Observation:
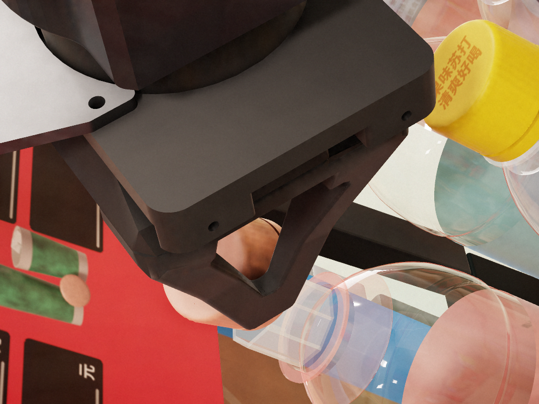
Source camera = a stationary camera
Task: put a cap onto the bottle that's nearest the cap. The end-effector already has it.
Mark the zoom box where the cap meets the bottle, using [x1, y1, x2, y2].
[150, 164, 390, 404]
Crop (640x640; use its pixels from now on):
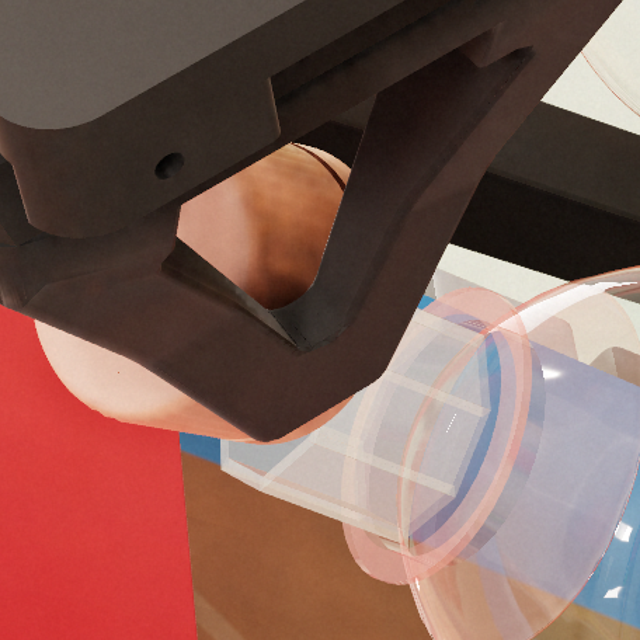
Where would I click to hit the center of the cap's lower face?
(273, 293)
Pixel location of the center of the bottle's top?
(283, 376)
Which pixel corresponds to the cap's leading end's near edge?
(386, 328)
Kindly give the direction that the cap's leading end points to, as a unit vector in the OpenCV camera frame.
[0.63, 0.16, 0.76]
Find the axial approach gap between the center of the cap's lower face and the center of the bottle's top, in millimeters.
8.0 mm
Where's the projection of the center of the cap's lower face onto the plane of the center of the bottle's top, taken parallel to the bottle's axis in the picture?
(340, 320)
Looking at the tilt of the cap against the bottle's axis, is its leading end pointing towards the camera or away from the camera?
Away
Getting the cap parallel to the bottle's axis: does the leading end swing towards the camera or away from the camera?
Towards
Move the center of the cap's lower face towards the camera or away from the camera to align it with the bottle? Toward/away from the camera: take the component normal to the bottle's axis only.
Away
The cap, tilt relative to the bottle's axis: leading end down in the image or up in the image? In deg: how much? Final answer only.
Up, 7.3°
